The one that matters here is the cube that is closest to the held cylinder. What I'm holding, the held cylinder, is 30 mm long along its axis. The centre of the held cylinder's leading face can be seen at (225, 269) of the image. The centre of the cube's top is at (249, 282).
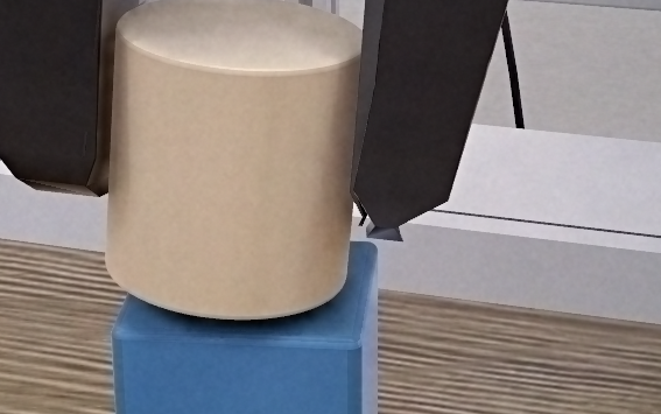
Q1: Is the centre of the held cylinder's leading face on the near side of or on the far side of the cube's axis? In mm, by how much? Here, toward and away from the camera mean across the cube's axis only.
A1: near side, 2.5 mm
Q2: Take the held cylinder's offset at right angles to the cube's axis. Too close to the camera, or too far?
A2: Too close.
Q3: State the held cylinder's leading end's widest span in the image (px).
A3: 241 px
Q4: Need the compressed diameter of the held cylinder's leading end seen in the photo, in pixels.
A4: 98 px
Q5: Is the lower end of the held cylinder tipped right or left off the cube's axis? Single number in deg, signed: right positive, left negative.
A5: -5
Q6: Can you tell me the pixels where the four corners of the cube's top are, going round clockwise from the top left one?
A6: (150, 230), (380, 238), (361, 341), (106, 331)
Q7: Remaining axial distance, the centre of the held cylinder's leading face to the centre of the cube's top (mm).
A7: 3.0 mm
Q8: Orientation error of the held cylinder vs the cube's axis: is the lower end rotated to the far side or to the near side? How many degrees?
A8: near side, 1°
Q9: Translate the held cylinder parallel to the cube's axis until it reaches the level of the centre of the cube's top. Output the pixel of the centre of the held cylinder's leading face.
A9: (226, 292)
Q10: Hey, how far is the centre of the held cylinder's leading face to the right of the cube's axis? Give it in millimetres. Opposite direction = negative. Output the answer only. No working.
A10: -2.8
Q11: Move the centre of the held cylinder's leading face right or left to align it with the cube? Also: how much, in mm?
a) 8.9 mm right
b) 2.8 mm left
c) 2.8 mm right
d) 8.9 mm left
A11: c
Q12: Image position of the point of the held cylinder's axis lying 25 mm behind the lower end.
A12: (239, 69)
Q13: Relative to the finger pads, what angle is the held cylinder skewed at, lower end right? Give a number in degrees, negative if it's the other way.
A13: 0
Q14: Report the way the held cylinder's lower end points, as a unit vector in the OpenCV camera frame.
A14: [-0.06, 0.93, 0.37]
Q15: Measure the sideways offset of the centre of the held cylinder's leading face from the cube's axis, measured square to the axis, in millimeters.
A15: 3.8 mm
